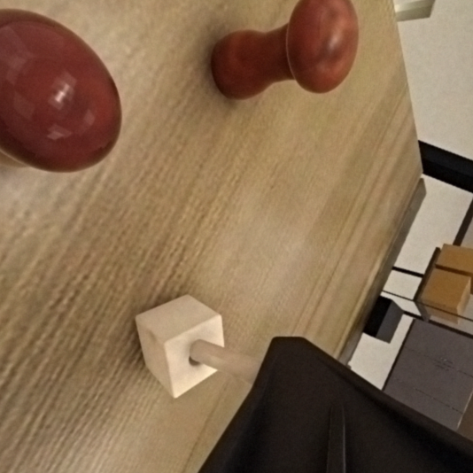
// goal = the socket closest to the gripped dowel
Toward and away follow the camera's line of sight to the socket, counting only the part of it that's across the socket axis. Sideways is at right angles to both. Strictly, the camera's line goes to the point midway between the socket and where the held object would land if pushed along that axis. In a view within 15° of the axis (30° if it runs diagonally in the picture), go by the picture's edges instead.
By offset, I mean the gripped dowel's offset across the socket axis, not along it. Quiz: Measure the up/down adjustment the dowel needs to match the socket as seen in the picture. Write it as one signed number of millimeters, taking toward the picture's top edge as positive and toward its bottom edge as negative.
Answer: -1.6 mm
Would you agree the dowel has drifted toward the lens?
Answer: Yes
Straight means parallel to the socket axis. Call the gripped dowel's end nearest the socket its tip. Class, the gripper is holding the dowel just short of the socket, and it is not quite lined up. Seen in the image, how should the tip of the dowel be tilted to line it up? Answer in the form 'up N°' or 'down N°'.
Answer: up 13°
